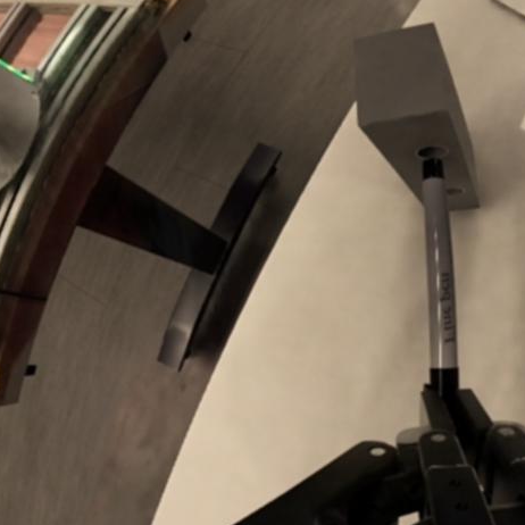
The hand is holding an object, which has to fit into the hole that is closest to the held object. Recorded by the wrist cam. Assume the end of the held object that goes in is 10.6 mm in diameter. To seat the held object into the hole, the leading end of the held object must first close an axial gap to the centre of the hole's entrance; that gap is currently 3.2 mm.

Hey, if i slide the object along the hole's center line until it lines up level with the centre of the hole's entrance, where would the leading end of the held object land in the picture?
[431, 154]

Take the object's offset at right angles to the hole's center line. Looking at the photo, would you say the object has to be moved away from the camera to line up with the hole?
No

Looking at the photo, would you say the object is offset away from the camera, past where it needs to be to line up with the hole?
Yes

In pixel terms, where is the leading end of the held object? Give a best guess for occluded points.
[432, 161]

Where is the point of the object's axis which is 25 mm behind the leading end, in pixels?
[436, 217]

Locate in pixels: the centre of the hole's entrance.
[432, 152]

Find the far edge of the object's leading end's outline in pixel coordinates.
[432, 165]

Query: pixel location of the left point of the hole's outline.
[417, 153]

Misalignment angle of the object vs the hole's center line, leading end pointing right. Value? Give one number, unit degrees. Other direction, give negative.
1

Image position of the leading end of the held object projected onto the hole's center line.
[432, 159]

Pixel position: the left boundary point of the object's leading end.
[422, 162]
